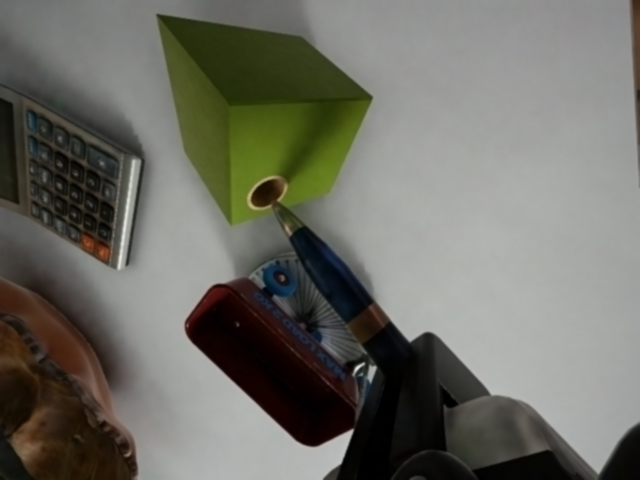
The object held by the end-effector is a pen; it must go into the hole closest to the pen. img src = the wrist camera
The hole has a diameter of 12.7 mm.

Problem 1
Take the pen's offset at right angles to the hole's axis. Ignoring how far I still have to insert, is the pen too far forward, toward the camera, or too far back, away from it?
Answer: It's too far back.
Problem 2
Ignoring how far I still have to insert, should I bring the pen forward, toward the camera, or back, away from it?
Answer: I should bring it forward.
